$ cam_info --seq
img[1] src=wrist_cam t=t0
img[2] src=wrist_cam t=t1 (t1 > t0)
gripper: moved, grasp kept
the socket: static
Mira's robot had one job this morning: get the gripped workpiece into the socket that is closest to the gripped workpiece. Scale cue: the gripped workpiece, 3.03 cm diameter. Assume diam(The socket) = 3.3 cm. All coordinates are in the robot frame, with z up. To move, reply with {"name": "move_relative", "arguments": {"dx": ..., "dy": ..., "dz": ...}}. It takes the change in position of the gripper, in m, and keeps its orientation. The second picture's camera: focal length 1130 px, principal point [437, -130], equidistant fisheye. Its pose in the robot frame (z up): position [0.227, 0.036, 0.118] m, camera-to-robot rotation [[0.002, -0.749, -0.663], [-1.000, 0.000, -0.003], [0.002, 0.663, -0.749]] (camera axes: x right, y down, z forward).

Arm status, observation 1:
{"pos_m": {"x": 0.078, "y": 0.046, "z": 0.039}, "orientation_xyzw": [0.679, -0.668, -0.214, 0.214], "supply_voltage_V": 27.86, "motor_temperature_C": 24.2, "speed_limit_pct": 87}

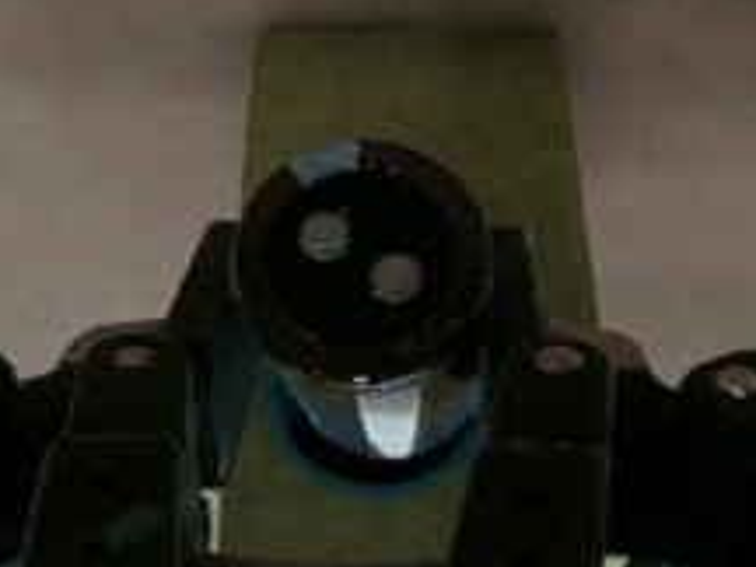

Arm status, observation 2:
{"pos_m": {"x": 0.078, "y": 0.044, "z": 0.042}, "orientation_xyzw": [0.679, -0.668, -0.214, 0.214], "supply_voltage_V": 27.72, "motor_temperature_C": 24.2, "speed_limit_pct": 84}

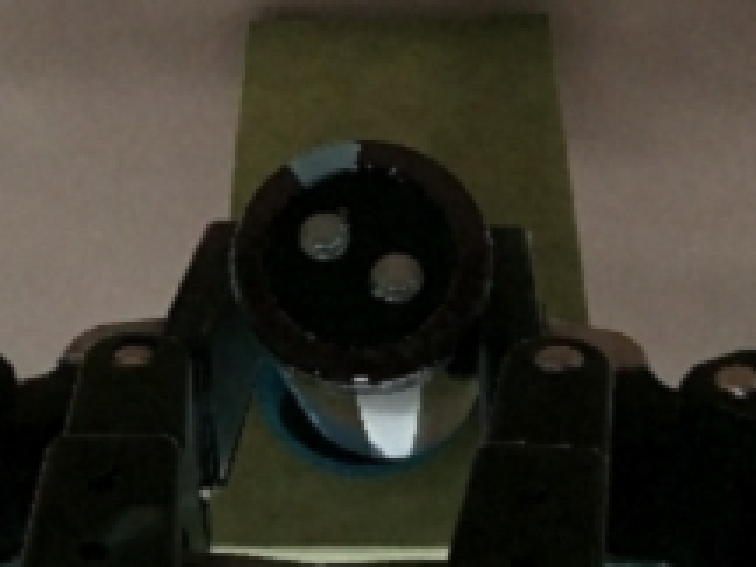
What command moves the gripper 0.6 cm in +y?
{"name": "move_relative", "arguments": {"dx": 0.000, "dy": 0.006, "dz": 0.000}}

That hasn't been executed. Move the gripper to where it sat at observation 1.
{"name": "move_relative", "arguments": {"dx": 0.000, "dy": 0.002, "dz": -0.003}}
